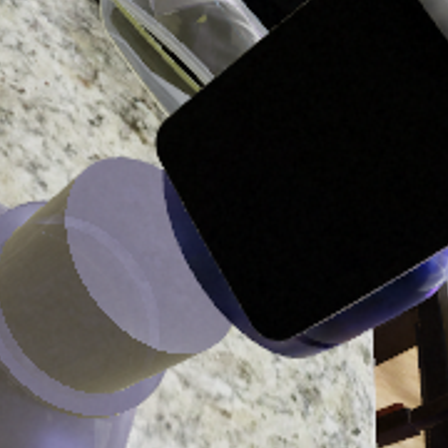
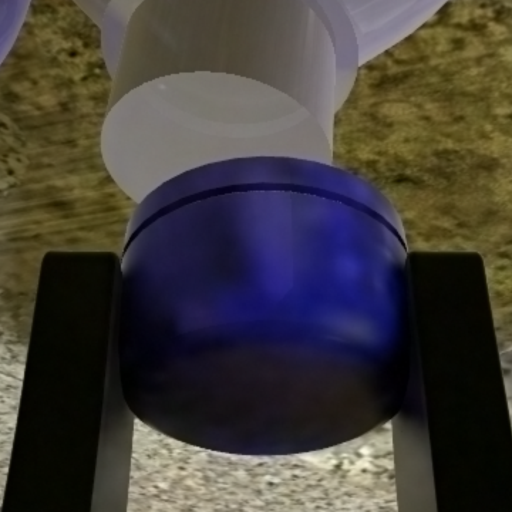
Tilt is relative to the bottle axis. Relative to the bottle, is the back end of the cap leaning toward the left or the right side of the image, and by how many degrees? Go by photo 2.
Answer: Toward the right side, 5 degrees

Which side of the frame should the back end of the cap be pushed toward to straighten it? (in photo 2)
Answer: Left

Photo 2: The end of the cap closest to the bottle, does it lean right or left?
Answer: It leans left.

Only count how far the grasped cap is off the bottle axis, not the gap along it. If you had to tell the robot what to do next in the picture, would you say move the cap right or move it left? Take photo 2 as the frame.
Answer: I'd say move it left.

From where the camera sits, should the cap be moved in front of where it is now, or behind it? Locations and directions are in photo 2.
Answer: in front

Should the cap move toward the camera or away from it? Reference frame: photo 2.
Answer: toward

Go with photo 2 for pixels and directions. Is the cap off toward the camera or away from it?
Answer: away
